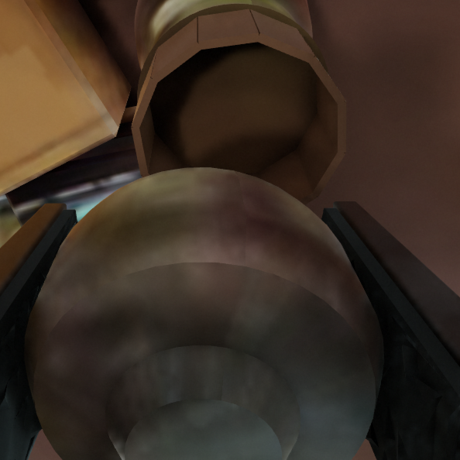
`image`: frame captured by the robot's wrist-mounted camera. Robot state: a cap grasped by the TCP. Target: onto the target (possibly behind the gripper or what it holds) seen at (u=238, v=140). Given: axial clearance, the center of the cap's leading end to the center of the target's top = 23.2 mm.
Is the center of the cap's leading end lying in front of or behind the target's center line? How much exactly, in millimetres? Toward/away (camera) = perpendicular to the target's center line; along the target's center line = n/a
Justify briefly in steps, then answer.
Leading end at [199, 295], target at [238, 140]
Gap along the axis ≈ 23.2 mm
Pushed straight on, it lands at [198, 207]
Its miss has a component of 64.9 px away from the viewer
Scale that way ≈ 4.9 px/mm
Offset = 64.9 / 4.9 = 13.2 mm
Final answer: Behind, 13.2 mm
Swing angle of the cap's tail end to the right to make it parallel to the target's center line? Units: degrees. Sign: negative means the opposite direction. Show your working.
Leading end at [199, 295]
20 mm back along its center line: [201, 407]
If it were straight, that would be at [199, 420]
The difference has a component of 3.3 px to the right
At about 9.04 px/mm, that's 3.3 / 9.04 = 0.4 mm
Its tail end leans asin(0.4 / 20) = 1° that way, so its leading end points to the left
Final answer: -1
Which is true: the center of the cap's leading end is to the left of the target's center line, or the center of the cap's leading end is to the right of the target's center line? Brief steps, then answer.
Leading end at [199, 295], target at [238, 140]
Gap along the axis ≈ 23.2 mm
Pushed straight on, it lands at [198, 207]
Its miss has a component of 44.8 px to the left
Scale that way ≈ 5.66 px/mm
Offset = 44.8 / 5.66 = 7.9 mm
Final answer: Left
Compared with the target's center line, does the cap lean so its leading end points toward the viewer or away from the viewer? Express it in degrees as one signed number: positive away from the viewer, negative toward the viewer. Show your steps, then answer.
If it were straight, the cap would be seen about 42° from end-on
It's seen about 37° from end-on
Its tail end leans 42 - 37 = 5° toward the viewer, so its leading end points away from the viewer
Final answer: 5
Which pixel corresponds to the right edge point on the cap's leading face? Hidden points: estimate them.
[344, 287]
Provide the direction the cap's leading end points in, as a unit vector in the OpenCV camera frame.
[0.05, -0.38, 0.92]
